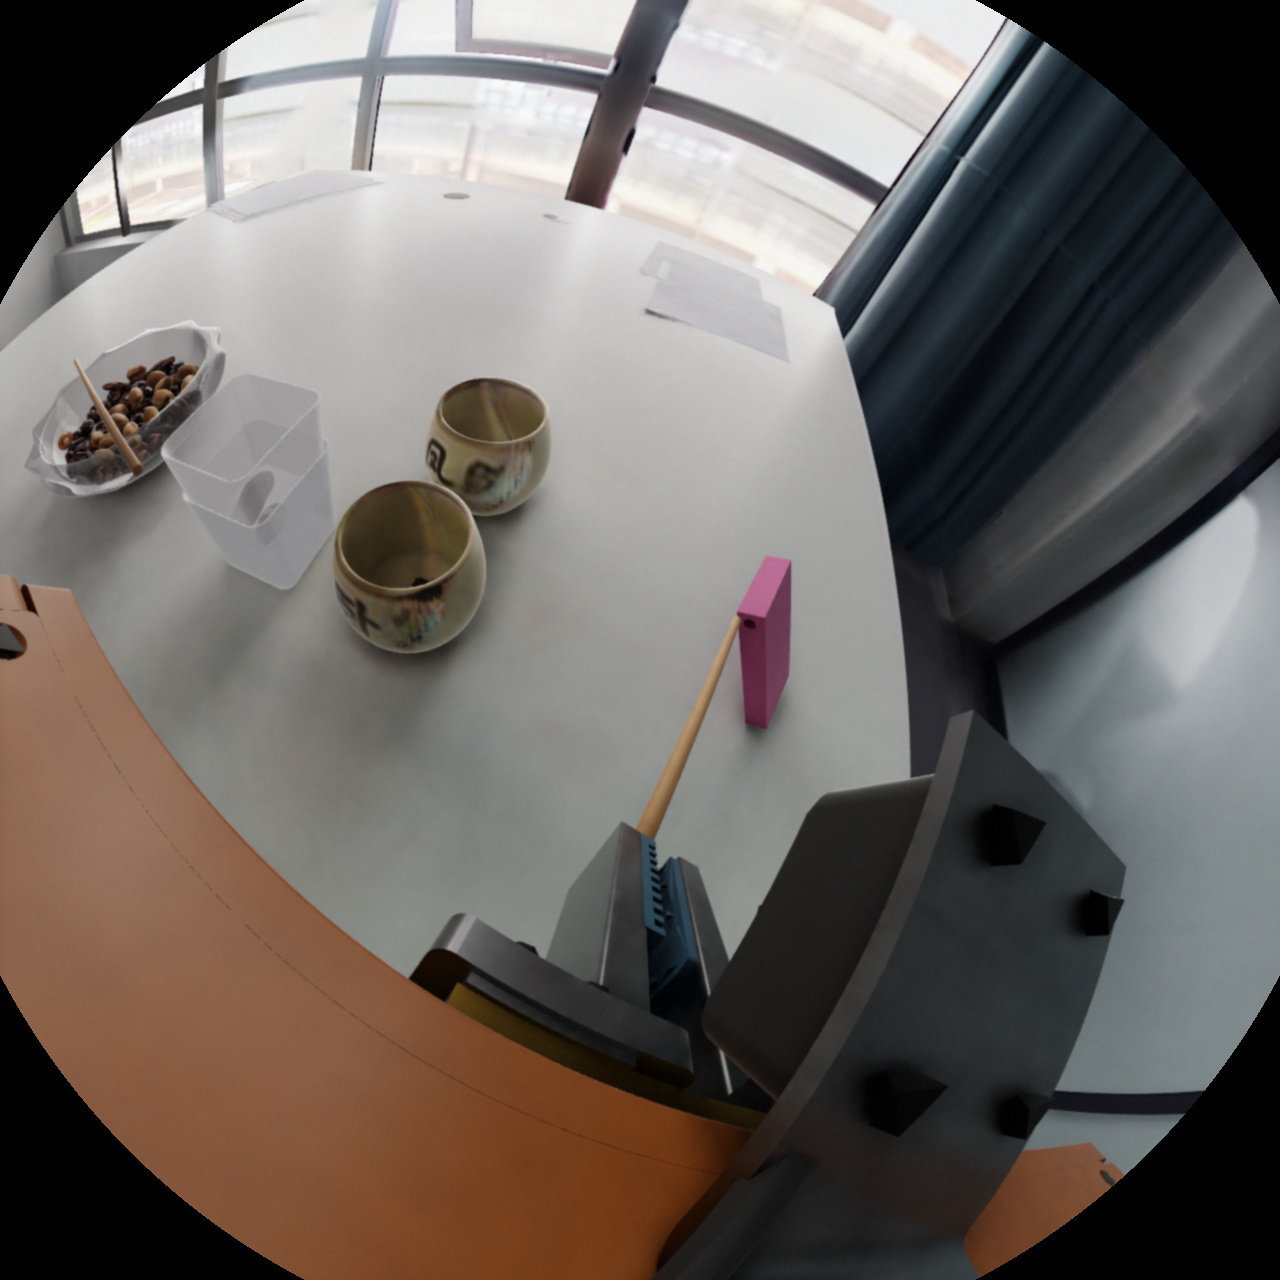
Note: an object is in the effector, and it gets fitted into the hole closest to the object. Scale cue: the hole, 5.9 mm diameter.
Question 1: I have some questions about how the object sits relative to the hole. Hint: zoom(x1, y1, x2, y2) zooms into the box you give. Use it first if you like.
zoom(690, 580, 790, 680)
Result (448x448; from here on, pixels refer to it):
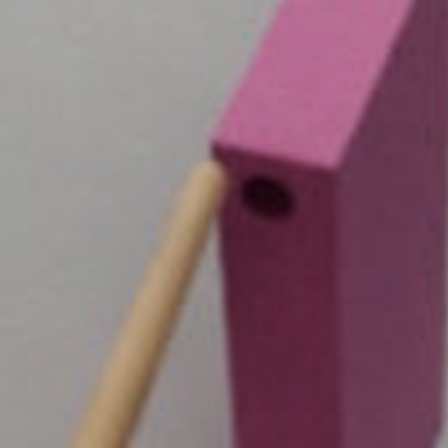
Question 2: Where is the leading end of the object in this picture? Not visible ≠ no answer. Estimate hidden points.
(212, 172)
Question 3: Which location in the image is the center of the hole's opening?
(267, 197)
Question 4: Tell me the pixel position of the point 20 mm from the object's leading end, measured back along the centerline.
(167, 283)
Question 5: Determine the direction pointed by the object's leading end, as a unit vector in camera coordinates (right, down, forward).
[0.36, -0.54, 0.76]
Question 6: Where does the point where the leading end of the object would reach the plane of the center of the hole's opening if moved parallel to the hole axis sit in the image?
(228, 141)
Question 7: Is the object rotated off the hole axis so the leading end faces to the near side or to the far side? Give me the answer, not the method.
Far side
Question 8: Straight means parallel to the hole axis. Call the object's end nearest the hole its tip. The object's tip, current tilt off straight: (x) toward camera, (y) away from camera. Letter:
y
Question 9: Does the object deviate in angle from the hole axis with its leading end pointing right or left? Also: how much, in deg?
3 degrees left
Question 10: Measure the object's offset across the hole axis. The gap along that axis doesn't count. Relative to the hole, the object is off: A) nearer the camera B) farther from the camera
A
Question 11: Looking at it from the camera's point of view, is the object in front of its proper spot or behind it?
front
